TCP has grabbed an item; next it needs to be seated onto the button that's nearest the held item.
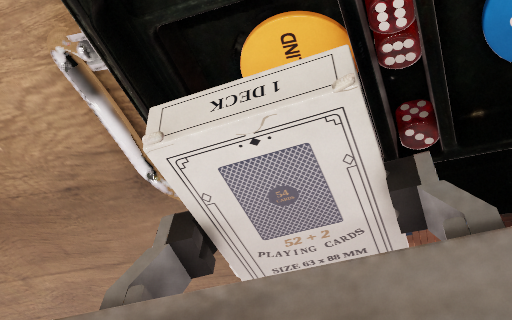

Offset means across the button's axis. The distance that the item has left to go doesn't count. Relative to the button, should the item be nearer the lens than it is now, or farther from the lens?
Nearer
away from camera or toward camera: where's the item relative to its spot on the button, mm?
away from camera, 6.4 mm
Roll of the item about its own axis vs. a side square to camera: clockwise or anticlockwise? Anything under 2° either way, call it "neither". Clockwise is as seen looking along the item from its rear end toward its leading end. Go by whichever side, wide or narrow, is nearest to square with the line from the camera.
Anticlockwise
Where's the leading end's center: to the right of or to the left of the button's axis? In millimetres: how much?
Left, 1.4 mm
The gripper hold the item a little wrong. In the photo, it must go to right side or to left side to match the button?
Right side
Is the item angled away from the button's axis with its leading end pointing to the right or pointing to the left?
Left
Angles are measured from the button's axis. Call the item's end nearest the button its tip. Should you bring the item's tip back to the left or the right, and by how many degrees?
The right, 6.0°
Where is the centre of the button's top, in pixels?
(299, 68)
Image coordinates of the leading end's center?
(290, 171)
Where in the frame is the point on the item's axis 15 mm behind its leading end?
(293, 204)
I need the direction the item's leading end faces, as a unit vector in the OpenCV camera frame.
[-0.02, -0.72, 0.69]
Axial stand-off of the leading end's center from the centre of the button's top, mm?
52.1 mm
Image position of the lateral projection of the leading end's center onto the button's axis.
(295, 158)
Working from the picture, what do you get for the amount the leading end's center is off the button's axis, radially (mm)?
6.5 mm
